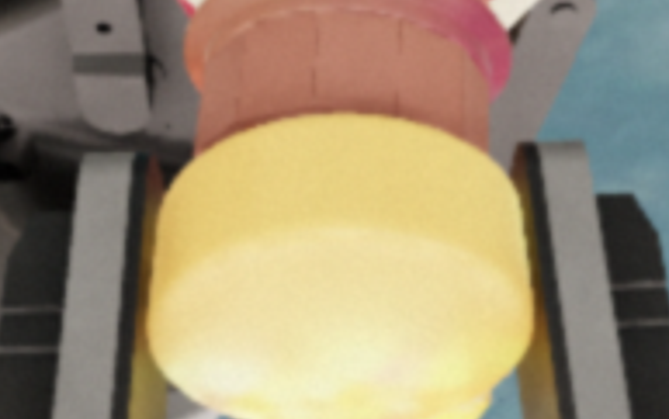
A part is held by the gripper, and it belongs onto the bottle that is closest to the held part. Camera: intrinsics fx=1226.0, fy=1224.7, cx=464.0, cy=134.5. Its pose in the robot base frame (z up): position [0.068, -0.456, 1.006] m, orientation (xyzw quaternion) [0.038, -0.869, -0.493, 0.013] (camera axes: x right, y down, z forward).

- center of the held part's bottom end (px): (345, 217)
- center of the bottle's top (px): (340, 187)
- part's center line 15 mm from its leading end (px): (348, 337)
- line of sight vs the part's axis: 53.8°
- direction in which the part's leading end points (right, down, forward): [-0.08, -0.77, 0.64]
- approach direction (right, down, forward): [0.01, -0.86, 0.51]
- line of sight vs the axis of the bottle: 61.8°
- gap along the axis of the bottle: 5 mm
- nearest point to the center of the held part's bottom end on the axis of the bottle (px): (337, 228)
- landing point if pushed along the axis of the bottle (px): (348, 175)
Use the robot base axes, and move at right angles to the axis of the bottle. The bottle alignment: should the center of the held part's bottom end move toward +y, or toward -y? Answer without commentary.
+y
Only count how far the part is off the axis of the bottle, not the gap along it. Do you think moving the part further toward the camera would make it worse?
Yes
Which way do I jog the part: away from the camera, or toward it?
away
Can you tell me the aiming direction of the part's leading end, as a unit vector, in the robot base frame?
[0.09, 0.16, -0.98]
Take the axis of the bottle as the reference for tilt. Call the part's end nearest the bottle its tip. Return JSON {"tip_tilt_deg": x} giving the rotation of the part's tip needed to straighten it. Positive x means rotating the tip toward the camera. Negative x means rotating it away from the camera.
{"tip_tilt_deg": 9.5}
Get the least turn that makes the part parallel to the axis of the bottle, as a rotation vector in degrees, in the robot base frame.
[-9, 5, 0]
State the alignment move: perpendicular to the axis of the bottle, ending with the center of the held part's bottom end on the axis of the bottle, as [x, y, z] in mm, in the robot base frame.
[0.9, 2.9, 0.0]
